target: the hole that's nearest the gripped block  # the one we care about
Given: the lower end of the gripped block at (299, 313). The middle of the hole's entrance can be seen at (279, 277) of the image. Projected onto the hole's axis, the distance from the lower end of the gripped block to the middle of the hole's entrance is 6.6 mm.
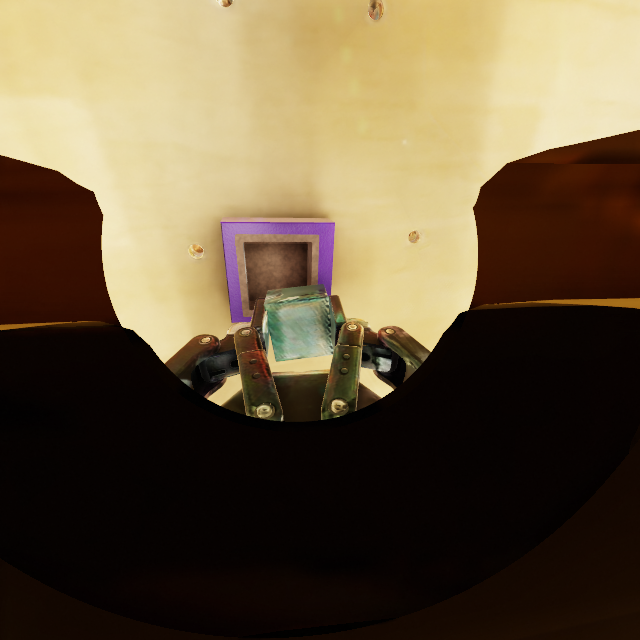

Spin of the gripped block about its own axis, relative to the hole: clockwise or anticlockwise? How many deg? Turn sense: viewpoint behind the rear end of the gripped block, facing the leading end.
8° anticlockwise

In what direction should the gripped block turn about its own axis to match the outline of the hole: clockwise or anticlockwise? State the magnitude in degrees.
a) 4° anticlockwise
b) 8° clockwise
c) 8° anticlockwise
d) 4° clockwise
b

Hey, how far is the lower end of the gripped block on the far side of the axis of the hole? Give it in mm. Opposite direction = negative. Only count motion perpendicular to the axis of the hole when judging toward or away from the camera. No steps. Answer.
+27.2

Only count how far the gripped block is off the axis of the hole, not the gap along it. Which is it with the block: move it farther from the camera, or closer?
Move it closer to the camera, 27.2 mm.

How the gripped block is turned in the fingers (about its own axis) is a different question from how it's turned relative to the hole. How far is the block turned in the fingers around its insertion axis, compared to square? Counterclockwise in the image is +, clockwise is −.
6°

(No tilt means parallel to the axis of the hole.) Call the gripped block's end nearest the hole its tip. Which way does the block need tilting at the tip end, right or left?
Left

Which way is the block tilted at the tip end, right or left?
Right

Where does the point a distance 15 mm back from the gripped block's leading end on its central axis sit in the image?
(299, 323)

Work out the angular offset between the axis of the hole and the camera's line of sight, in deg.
19

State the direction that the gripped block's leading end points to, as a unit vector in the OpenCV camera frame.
[-0.08, -0.42, 0.90]

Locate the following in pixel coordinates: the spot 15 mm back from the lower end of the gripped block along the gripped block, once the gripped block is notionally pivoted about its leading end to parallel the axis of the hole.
(303, 323)

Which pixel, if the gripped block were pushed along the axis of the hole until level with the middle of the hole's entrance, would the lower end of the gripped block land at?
(298, 309)
